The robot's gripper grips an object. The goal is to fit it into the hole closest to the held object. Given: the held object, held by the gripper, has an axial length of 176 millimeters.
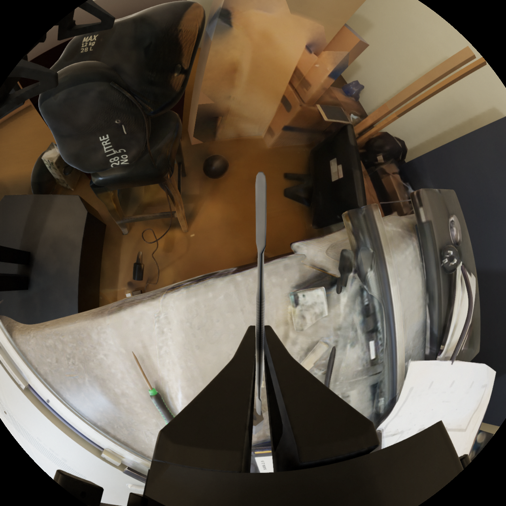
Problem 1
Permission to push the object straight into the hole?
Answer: Not yet. Swing the object's back end 7.7° toward the camera, pivoting on its leading end. Shift the object 4.4 mm left and 1.8 mm toward the camera. Then slide it straight in.
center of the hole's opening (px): (253, 416)
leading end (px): (258, 414)
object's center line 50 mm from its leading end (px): (259, 384)
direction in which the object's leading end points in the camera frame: [0.01, 0.93, 0.36]
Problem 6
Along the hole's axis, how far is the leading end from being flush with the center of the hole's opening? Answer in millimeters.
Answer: Hard to tell from this far: probably 0 to 5 mm. A closer look would help.
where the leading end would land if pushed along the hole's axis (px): (258, 414)
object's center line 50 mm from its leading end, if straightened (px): (260, 393)
